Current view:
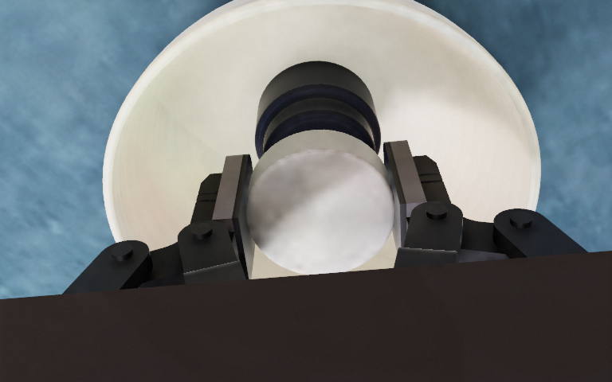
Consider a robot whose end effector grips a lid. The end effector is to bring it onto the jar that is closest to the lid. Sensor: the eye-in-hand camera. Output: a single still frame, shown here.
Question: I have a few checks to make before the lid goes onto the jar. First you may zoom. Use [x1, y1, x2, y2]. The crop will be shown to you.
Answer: [190, 90, 420, 320]
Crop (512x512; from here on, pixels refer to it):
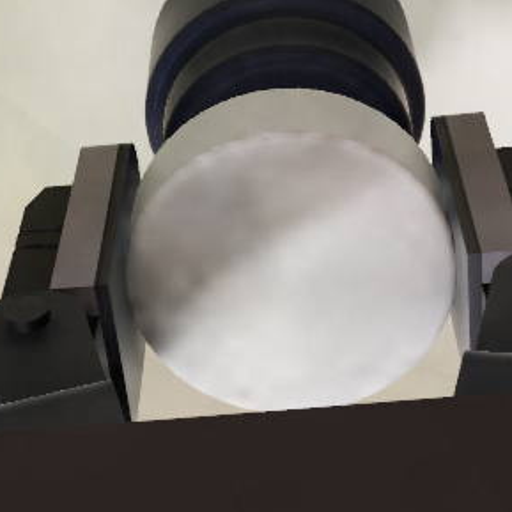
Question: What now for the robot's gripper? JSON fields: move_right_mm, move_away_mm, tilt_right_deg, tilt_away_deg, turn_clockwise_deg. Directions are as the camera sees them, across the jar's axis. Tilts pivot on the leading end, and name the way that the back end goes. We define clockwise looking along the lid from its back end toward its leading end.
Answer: {"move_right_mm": 0.6, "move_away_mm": -0.2, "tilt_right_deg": 1, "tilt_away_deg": 5, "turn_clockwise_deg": 0}
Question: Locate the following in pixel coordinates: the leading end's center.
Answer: (289, 229)
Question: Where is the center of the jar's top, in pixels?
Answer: (289, 164)
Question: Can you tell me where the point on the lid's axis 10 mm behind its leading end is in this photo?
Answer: (291, 270)
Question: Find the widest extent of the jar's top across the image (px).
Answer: 250 px
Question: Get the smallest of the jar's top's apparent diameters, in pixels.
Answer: 210 px
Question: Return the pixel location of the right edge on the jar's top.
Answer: (415, 155)
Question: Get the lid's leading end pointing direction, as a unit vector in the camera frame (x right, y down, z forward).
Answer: [-0.01, -0.49, 0.87]
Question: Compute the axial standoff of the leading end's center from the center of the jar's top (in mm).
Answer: 15.3 mm
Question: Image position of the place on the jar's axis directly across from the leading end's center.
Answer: (293, 228)
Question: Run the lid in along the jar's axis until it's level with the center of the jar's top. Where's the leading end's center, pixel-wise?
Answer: (284, 166)
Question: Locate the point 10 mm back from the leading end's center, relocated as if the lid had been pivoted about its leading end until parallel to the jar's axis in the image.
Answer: (292, 276)
